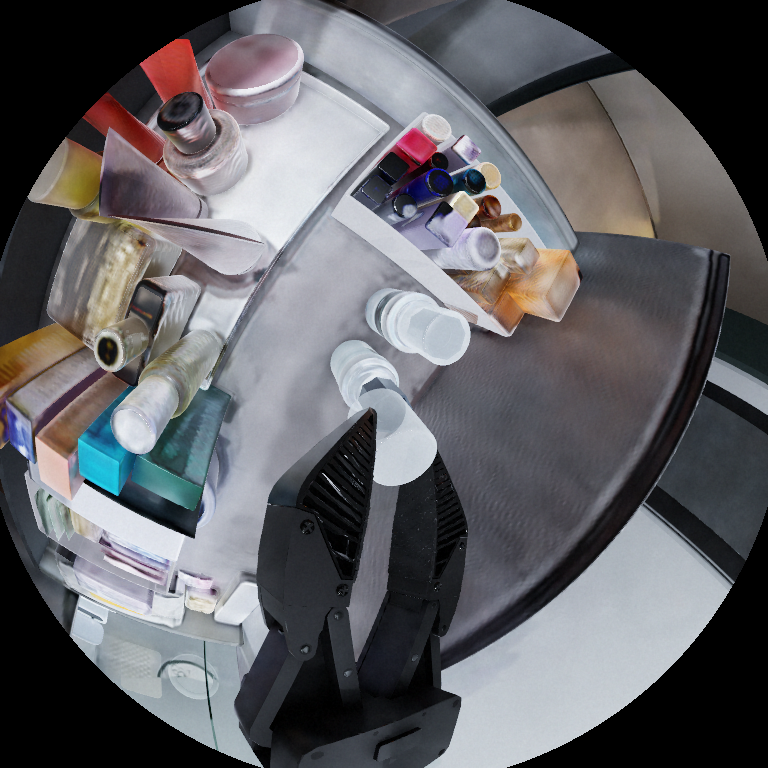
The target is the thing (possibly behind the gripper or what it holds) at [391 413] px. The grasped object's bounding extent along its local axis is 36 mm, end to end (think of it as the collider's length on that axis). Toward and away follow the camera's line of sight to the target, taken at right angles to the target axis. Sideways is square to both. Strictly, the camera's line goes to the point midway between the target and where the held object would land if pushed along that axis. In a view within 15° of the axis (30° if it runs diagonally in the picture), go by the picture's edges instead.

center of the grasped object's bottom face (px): (377, 416)
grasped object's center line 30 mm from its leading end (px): (399, 451)
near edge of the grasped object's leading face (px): (362, 394)
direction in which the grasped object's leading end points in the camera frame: [-0.33, -0.43, 0.84]
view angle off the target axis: 36°
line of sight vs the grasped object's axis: 37°

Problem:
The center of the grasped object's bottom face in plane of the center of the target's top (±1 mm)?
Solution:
no
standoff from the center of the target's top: 9.5 mm
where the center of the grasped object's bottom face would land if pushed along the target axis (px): (372, 407)
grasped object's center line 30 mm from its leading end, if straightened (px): (399, 449)

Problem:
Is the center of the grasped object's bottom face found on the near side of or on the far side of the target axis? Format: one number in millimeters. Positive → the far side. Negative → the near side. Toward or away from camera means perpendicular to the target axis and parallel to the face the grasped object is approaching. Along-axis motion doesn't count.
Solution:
-10.7

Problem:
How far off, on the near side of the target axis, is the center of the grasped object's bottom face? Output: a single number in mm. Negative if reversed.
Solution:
10.7

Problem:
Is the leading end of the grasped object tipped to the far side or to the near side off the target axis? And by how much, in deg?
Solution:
near side, 2°

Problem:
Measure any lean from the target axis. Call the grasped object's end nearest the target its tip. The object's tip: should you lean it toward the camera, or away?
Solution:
away
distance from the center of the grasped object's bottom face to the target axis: 12.7 mm
